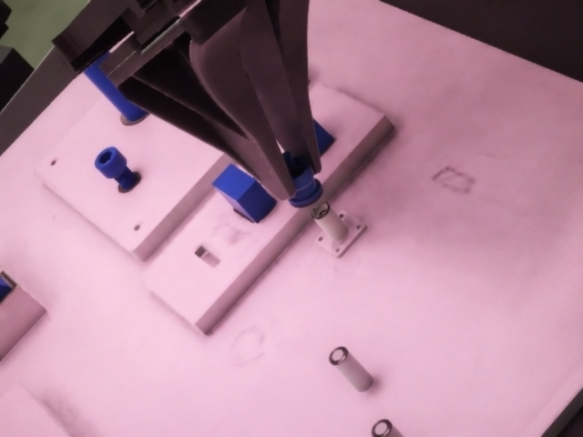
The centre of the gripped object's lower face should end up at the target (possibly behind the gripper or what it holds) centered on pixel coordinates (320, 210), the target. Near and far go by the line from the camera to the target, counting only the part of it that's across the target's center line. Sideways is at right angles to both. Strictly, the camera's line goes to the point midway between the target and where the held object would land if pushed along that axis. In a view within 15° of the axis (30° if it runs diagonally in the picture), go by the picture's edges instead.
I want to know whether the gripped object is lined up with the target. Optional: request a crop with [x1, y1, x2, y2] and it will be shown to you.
[250, 130, 350, 230]
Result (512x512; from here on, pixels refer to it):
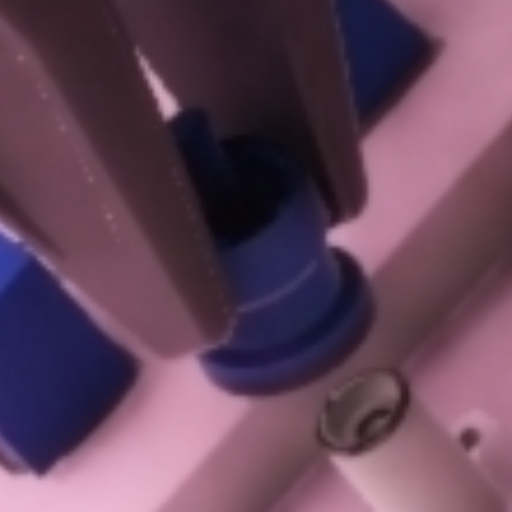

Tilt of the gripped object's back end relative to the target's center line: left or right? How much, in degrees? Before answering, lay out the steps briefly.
Bottom at (290, 335)
20 mm back along its center line: (194, 142)
If it were straight, that would be at (151, 175)
The difference has a component of 53.7 px right
At about 13.51 px/mm, that's 53.7 / 13.51 = 4.0 mm
Its back end leans asin(4.0 / 20) = 12° that way, so its bottom points left
So: 12 degrees right

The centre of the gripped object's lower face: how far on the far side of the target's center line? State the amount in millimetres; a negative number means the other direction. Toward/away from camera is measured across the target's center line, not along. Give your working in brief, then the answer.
Bottom at (290, 335), target at (359, 409)
Gap along the axis ≈ 9.7 mm
Pushed straight on, it lands at (355, 410)
Its miss has a component of 1.5 px farther from the camera
Scale that way ≈ 8.2 px/mm
Offset = 1.5 / 8.2 = 0.2 mm
So: 0.2

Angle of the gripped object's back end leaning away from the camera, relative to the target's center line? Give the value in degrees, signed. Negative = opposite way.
0
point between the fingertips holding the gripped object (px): (277, 277)
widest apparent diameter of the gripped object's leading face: 189 px
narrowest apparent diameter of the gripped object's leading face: 113 px
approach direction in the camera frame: [0.52, 0.59, 0.62]
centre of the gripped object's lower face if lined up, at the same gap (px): (294, 334)
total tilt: 11 degrees
